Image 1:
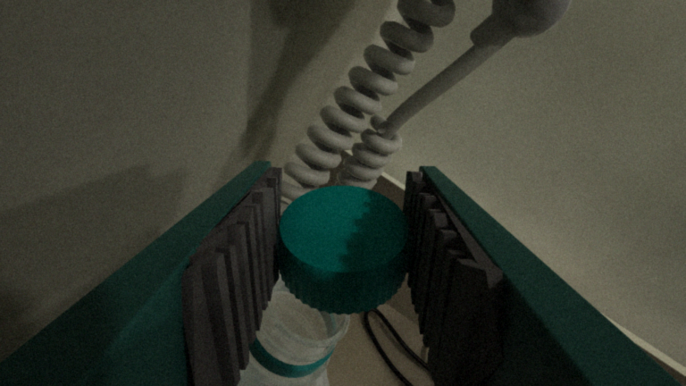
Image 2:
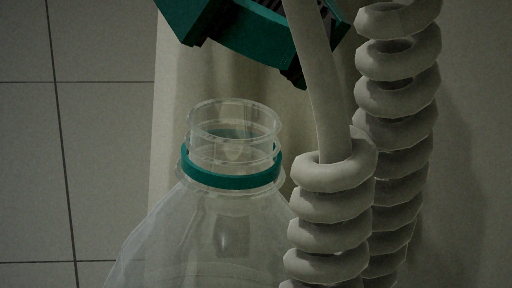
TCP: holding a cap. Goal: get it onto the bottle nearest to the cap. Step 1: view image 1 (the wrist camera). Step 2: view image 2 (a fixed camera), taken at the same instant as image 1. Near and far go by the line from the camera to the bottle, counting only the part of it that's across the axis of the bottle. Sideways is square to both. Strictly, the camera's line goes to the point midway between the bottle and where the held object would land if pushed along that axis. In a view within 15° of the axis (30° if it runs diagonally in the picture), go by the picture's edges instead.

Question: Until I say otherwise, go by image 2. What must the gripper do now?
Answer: Swing the cap's rear end 21 deg to the left and 17 deg nearer to the camera, pivoting on its lower end. Shift the cap 0.8 mm to the right and 3.2 mm nearer to the camera. Then push it straight on.
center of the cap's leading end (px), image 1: (343, 257)
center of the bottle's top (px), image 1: (310, 299)
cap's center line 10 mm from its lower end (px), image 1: (344, 228)
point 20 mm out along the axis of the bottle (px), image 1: (342, 254)
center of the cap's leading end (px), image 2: (237, 45)
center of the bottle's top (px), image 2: (234, 118)
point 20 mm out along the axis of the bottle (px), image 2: (239, 56)
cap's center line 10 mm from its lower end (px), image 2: (252, 13)
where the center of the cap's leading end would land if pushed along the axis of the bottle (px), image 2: (232, 113)
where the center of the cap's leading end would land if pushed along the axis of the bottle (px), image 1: (306, 307)
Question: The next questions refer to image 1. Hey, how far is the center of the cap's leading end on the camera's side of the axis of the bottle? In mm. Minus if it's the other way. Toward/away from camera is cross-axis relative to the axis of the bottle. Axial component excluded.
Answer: 3.2
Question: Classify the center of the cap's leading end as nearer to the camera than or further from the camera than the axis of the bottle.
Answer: nearer
